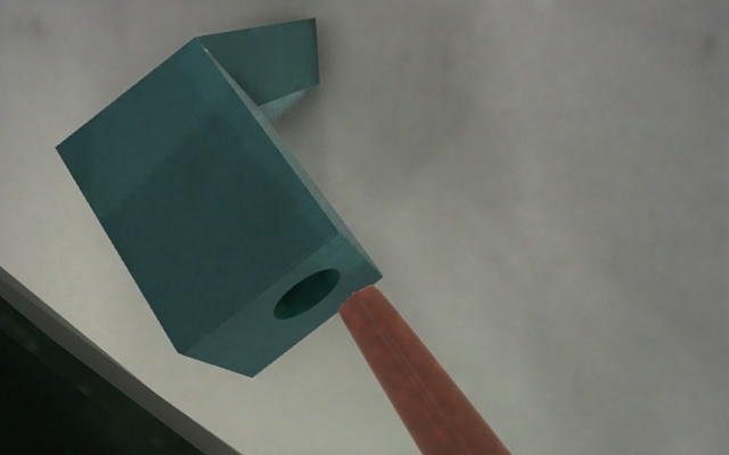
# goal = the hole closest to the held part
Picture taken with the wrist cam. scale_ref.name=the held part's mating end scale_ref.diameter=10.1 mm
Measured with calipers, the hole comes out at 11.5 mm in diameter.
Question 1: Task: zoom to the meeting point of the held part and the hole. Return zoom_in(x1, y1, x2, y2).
zoom_in(190, 115, 530, 455)
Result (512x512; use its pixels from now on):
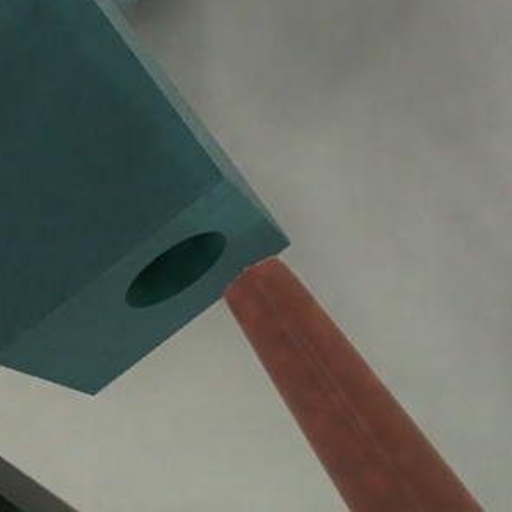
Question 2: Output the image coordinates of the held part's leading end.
[245, 267]
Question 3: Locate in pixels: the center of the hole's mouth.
[176, 270]
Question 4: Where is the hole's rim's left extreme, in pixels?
[127, 304]
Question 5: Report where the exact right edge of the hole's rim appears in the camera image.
[225, 235]
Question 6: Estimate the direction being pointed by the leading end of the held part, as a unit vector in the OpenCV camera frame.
[-0.56, -0.79, 0.24]
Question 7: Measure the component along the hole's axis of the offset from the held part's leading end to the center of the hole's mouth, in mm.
6.8 mm
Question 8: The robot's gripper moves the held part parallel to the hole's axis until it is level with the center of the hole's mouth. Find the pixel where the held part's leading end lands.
[204, 209]
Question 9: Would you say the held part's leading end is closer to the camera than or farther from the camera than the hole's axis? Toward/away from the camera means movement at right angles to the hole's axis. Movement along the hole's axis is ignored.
Closer
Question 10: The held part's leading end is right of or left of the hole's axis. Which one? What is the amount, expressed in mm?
Right, 5.4 mm
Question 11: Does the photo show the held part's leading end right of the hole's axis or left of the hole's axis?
Right
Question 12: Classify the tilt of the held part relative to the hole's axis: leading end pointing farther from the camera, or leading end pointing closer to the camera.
Closer
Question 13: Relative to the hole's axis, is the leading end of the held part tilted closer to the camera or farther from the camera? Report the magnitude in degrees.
Closer, 9 deg
